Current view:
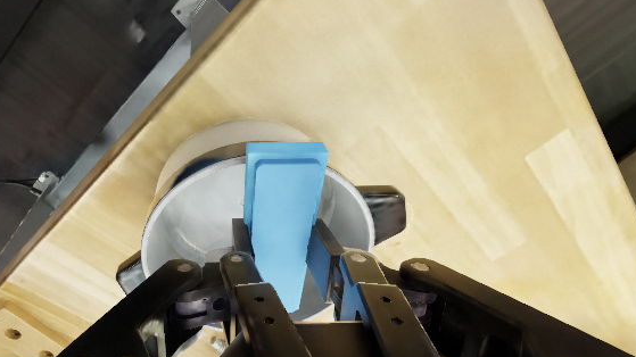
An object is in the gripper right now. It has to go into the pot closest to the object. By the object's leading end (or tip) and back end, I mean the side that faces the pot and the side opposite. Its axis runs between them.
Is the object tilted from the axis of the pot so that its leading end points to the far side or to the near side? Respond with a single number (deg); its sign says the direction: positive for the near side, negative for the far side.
1
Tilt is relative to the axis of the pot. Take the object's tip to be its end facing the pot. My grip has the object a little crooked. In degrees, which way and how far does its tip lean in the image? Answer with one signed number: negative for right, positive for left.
-4°
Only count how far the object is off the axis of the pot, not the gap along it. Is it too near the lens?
Yes
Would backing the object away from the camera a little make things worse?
No
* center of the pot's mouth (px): (257, 260)
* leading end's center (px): (274, 230)
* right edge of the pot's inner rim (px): (370, 233)
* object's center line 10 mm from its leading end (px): (277, 244)
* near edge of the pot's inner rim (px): (229, 166)
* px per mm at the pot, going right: 1.9
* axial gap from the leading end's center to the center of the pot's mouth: 4.9 mm
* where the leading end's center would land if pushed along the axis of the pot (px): (272, 224)
